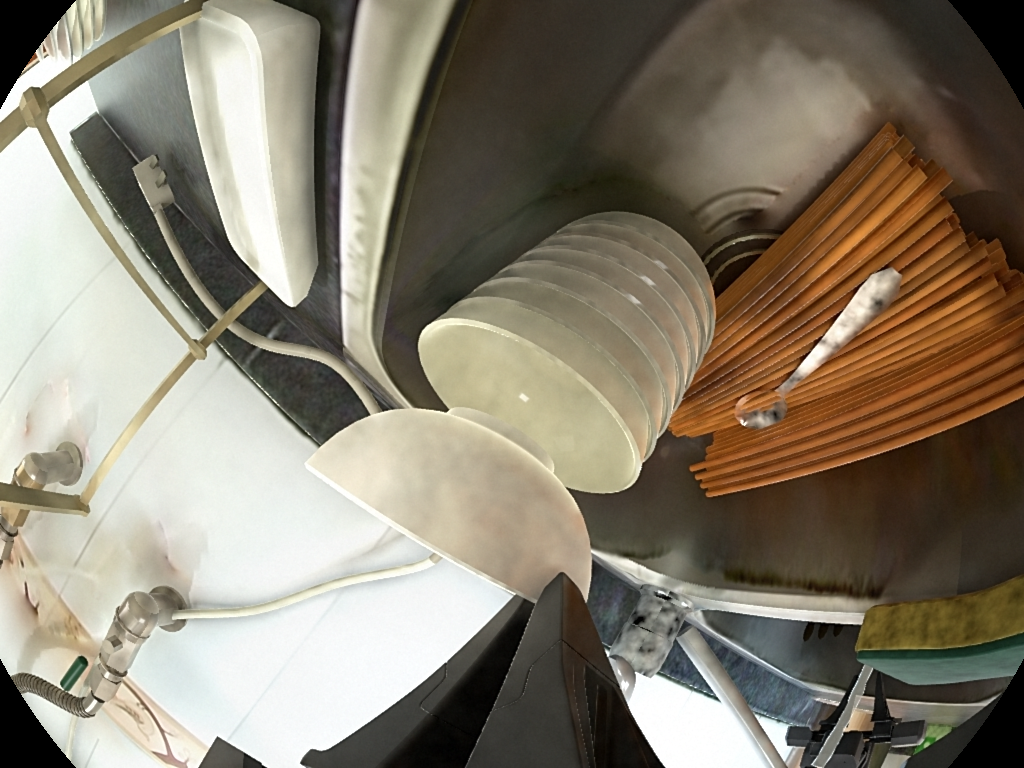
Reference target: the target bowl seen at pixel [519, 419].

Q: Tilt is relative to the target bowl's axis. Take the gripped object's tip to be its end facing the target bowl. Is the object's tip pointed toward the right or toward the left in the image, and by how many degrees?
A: Toward the left, 5.4°

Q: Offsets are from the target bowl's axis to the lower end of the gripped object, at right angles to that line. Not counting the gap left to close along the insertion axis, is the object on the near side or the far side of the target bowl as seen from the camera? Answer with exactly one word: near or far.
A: near

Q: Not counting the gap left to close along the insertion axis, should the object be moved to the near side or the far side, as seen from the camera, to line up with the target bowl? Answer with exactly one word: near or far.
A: far
